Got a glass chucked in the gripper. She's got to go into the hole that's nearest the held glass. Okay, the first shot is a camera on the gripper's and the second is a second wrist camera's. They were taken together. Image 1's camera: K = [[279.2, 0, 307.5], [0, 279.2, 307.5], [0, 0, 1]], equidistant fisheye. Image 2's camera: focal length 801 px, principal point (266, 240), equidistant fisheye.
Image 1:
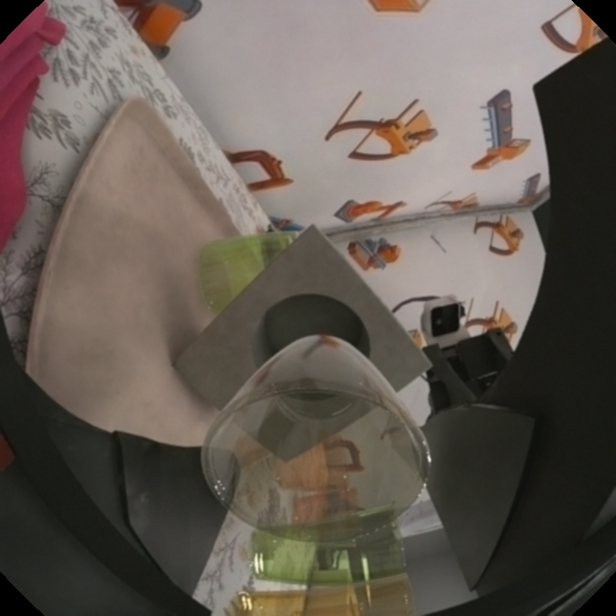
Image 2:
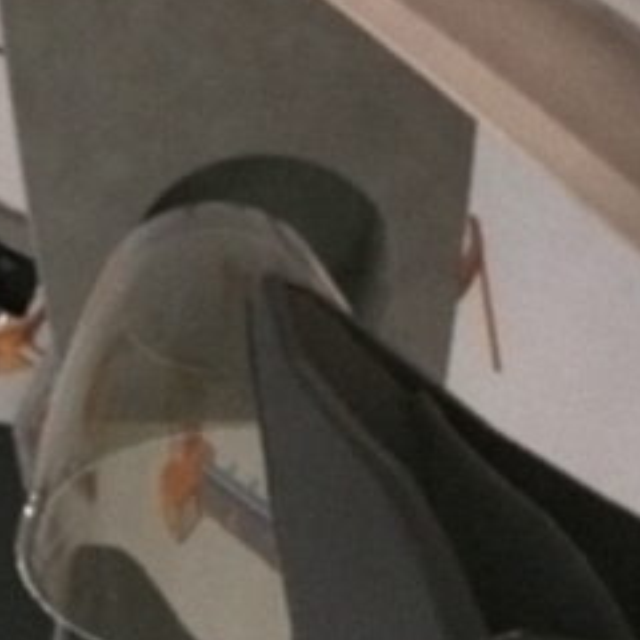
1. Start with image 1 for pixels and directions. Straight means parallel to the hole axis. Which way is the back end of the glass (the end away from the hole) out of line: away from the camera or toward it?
Toward it
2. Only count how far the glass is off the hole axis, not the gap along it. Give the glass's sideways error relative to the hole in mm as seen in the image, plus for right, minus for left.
+6.7 mm
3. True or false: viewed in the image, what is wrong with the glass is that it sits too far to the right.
True
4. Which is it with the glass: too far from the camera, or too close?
Too far from the camera, 11.0 mm.
